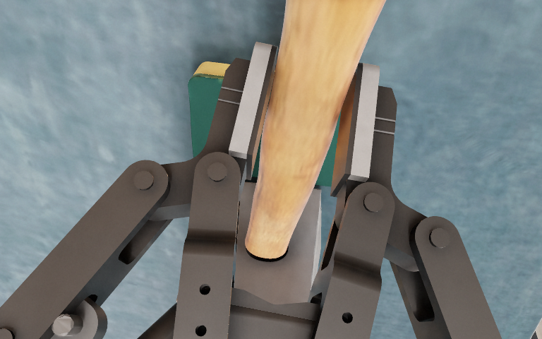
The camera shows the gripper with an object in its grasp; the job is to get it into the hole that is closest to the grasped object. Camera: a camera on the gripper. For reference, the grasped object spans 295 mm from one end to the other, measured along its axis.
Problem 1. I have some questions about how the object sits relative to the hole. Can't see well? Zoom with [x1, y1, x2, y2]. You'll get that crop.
[220, 180, 330, 290]
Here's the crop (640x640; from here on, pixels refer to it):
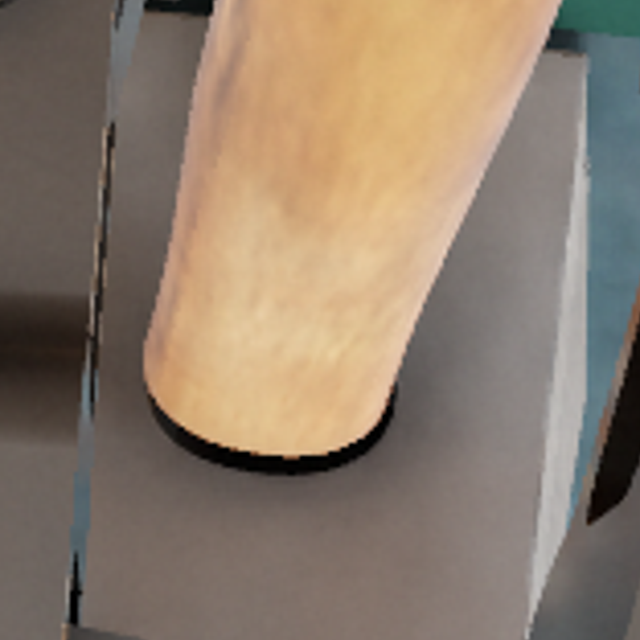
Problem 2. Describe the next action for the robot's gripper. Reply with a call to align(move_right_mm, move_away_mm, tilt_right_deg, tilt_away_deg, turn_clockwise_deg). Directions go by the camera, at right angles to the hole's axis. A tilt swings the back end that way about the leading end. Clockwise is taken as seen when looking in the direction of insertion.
align(0.0, -0.1, -8, 5, 0)
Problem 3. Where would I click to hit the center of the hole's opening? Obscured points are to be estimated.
(270, 385)
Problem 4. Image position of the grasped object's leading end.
(266, 372)
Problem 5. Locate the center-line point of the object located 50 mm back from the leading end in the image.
(300, 238)
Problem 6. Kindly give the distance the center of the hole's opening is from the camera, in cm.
32.3 cm
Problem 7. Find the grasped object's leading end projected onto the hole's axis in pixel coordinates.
(266, 372)
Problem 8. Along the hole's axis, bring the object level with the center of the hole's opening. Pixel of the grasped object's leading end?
(270, 384)
